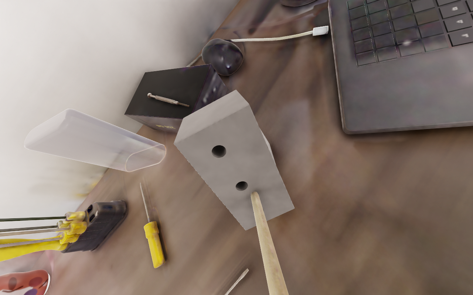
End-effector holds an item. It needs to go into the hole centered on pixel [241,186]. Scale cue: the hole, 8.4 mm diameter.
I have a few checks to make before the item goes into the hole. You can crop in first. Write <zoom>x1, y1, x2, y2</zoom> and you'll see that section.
<zoom>210, 150, 310, 250</zoom>
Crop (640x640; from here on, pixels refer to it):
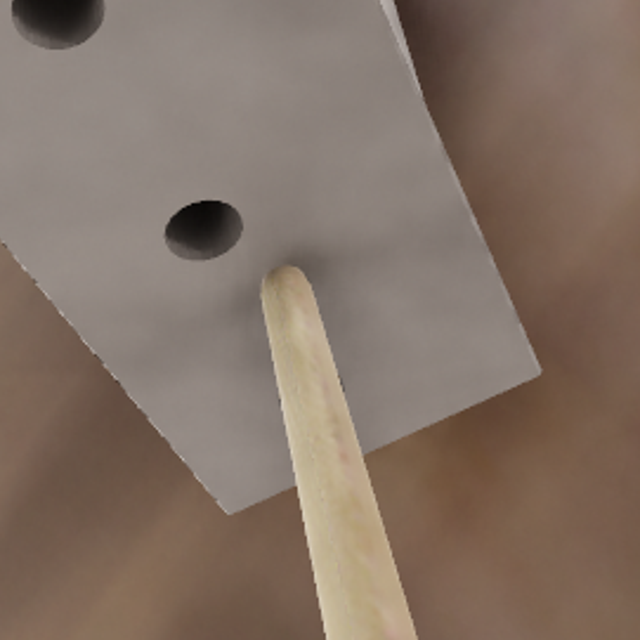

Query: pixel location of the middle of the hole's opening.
[203, 231]

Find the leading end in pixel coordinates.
[282, 275]

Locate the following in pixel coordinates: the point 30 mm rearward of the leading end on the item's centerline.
[347, 542]

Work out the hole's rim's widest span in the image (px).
80 px

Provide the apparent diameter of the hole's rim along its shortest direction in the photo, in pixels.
58 px

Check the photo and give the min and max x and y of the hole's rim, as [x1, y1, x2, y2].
[164, 200, 242, 260]

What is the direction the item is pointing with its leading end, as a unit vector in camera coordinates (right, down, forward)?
[-0.09, -0.50, 0.86]

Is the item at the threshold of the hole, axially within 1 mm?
Yes

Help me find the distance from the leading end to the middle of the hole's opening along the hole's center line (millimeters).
0.5 mm

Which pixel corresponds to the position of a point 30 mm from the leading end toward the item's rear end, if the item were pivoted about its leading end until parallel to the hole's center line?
[373, 538]

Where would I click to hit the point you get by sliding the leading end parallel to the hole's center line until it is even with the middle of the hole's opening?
[280, 272]

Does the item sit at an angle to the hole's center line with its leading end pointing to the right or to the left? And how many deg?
Right, 4°

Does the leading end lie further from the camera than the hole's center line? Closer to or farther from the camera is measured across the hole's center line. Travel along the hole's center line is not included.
Yes
